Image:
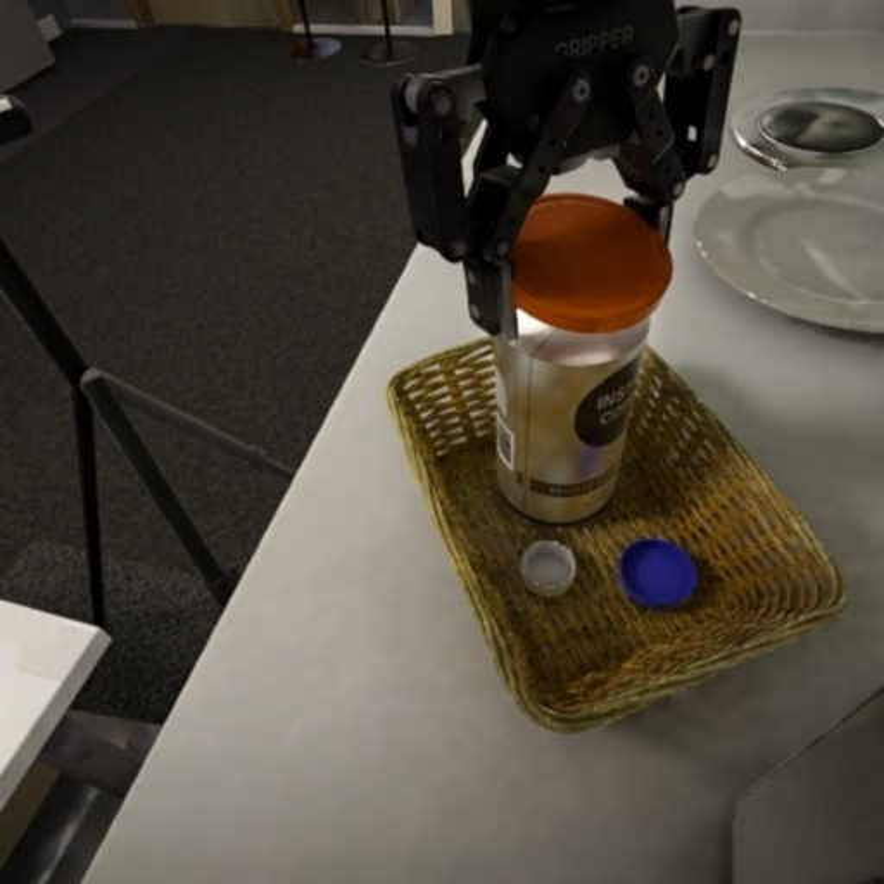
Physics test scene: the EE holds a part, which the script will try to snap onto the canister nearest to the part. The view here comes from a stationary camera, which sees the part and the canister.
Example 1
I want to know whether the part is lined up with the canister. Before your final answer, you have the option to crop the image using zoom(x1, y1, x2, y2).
zoom(380, 100, 710, 430)
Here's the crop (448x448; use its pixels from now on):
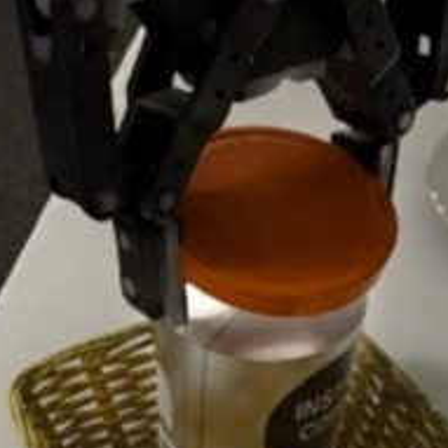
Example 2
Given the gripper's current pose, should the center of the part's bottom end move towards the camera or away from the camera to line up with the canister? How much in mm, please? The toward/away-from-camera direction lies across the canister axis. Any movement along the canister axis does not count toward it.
away, 6.1 mm
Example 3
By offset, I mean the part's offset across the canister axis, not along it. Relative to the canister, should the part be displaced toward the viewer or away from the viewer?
Away from the viewer
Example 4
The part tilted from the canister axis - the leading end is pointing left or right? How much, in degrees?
left, 10°
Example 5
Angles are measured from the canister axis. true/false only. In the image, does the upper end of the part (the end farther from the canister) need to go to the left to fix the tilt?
true
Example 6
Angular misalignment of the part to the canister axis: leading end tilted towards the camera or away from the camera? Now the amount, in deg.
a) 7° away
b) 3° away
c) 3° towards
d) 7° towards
a
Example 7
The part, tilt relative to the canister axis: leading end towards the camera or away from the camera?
away
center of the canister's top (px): (260, 289)
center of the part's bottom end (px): (268, 227)
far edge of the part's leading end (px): (277, 152)
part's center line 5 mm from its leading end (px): (272, 215)
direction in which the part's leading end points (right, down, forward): [-0.07, 0.53, 0.84]
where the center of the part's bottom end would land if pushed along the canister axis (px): (260, 301)
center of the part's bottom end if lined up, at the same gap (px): (267, 216)
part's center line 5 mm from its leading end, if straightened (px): (269, 213)
